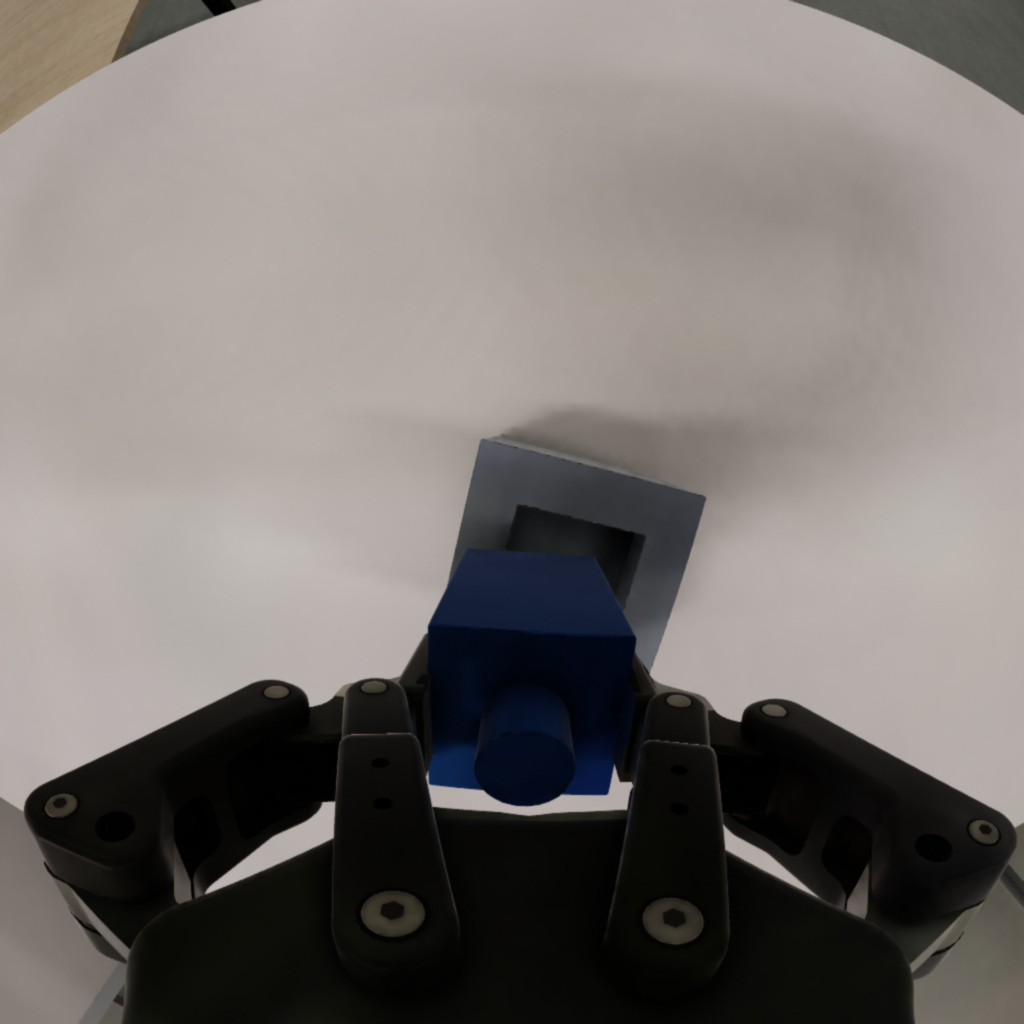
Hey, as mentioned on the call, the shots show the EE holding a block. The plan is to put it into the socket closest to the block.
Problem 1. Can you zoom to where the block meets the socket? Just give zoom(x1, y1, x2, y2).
zoom(320, 380, 720, 780)
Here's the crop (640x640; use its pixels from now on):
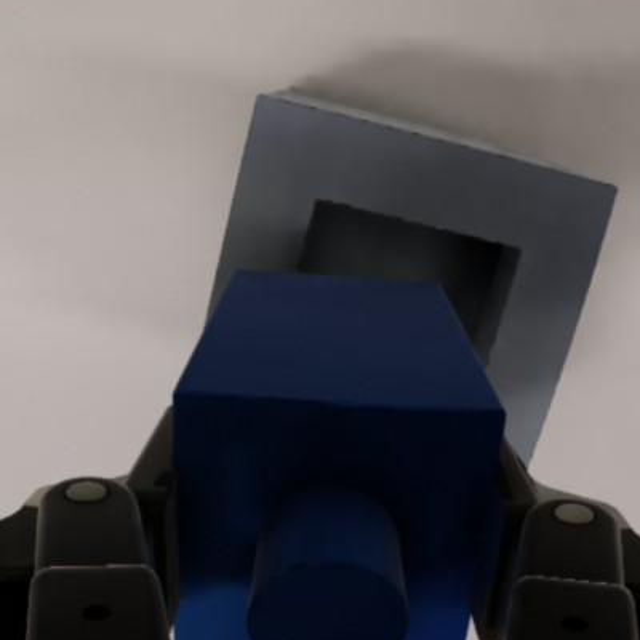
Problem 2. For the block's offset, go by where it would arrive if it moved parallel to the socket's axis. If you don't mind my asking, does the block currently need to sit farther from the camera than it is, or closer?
closer
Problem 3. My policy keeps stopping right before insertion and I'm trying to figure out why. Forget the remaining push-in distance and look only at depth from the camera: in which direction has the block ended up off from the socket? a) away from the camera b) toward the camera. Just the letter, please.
a
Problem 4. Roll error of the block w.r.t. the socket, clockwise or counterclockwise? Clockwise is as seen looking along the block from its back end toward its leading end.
counterclockwise
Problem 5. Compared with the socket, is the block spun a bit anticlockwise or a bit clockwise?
anticlockwise
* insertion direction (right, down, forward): [0.03, -0.16, 0.99]
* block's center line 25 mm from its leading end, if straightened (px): [329, 418]
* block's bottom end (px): [329, 373]
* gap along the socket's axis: 20.0 mm
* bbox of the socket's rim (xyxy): [266, 197, 521, 439]
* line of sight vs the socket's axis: 18 degrees
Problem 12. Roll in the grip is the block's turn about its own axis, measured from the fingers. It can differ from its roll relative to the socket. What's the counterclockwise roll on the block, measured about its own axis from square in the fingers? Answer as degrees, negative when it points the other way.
-1
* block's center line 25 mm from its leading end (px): [329, 419]
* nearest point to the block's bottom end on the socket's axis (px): [399, 351]
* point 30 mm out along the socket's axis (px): [403, 367]
